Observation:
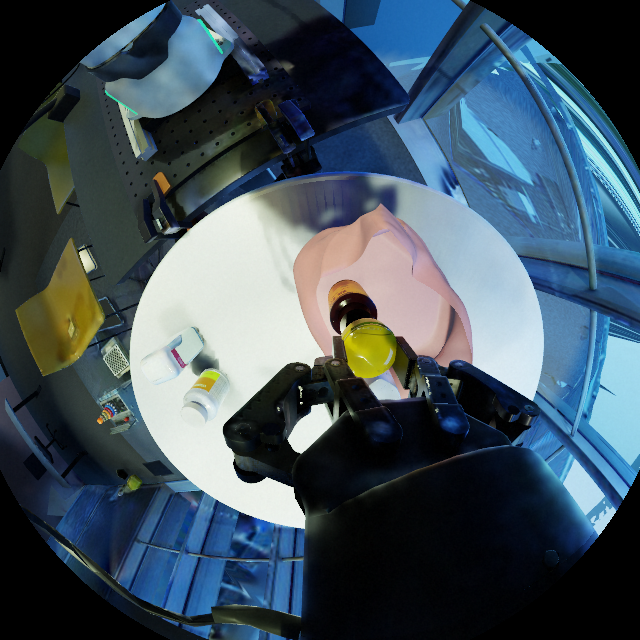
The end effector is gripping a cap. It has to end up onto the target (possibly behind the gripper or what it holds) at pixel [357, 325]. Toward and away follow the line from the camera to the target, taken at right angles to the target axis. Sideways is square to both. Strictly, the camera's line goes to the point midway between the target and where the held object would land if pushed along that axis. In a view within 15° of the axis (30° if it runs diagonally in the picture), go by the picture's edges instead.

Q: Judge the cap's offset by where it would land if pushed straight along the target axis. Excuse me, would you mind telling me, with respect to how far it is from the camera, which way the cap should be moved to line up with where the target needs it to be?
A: Farther from the camera

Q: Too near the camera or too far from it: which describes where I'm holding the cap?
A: Too near the camera.
